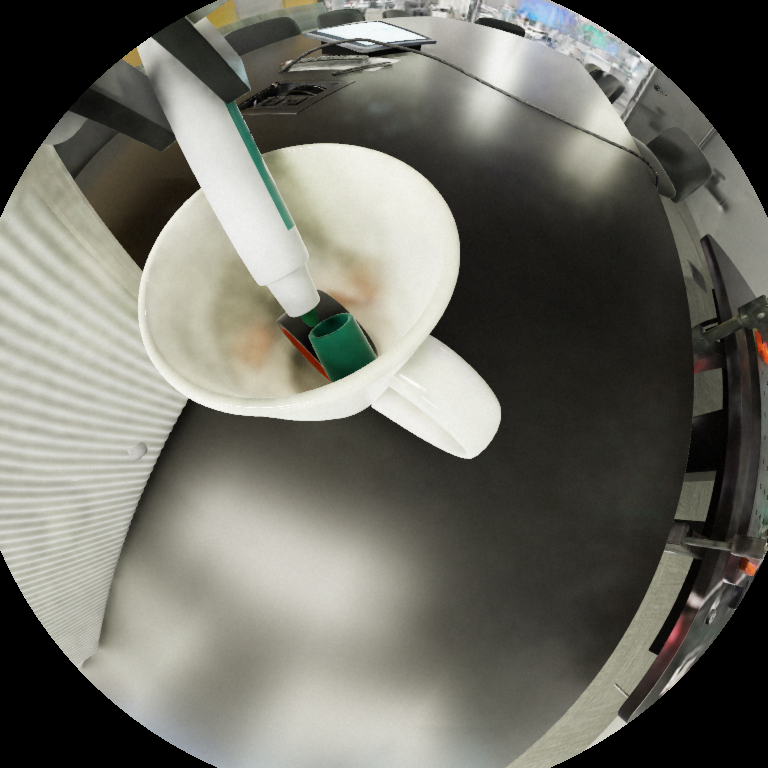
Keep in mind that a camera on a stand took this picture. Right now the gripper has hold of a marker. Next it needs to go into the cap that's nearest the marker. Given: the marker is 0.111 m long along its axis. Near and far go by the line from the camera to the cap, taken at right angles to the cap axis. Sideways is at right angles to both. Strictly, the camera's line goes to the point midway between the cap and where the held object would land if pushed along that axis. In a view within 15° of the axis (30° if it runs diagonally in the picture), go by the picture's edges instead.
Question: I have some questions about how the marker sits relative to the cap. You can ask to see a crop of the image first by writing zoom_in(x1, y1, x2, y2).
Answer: zoom_in(210, 180, 430, 400)
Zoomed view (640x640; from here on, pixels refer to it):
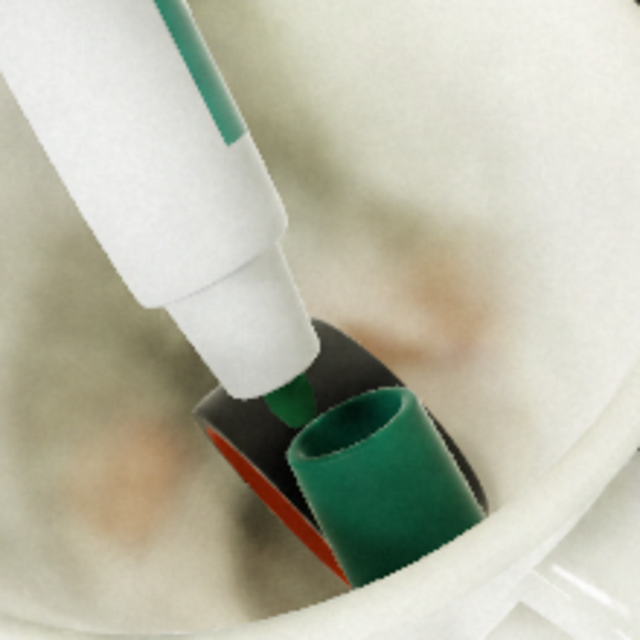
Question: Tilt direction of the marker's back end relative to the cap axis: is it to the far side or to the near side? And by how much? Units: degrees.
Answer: 6 degrees to the near side
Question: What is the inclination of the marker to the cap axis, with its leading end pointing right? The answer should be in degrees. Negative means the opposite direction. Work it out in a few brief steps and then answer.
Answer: Leading end at (304, 420)
50 mm back along its center line: (81, 13)
If it were straight, that would be at (105, 9)
The difference has a component of 21.3 px left
At about 10.62 px/mm, that's 21.3 / 10.62 = 2.0 mm
Its back end leans asin(2.0 / 50) = 2° that way, so its leading end points right
=> 2
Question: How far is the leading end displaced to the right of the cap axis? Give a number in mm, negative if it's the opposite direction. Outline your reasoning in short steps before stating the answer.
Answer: Leading end at (304, 420), cap at (349, 422)
Gap along the axis ≈ 3.6 mm
Pushed straight in, it lands at (317, 446)
Its miss has a component of 39.4 px left
Scale that way ≈ 8.75 px/mm
Offset = 39.4 / 8.75 = 4.5 mm
=> -4.5
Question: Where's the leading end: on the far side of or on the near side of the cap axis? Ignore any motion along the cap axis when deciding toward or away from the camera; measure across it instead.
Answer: near side
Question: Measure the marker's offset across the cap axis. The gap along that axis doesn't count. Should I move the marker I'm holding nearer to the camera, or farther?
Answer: I should move it farther.
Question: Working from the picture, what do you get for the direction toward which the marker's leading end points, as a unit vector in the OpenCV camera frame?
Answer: [0.32, 0.67, 0.67]
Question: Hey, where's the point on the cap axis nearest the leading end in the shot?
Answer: (336, 396)
